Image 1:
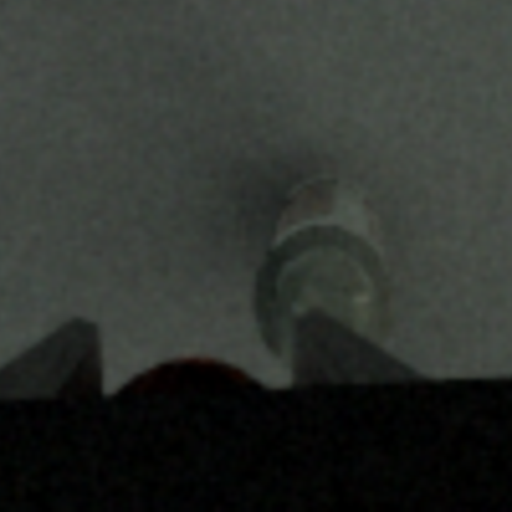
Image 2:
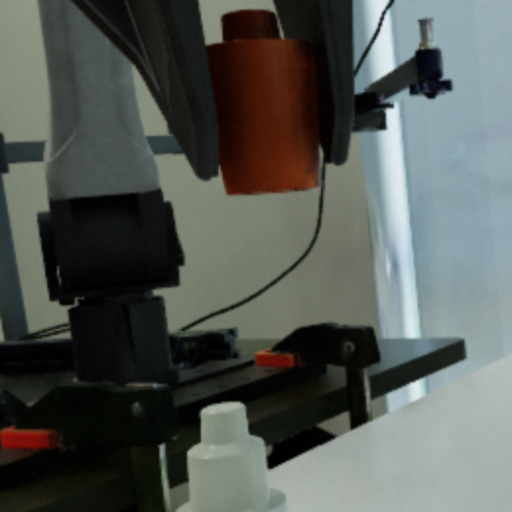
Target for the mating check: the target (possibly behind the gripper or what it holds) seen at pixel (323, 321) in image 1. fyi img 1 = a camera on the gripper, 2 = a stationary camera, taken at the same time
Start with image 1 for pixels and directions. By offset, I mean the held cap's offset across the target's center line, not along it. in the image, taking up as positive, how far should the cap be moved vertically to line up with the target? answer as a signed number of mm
+6 mm
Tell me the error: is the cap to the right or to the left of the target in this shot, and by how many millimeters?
To the left, 12 millimeters
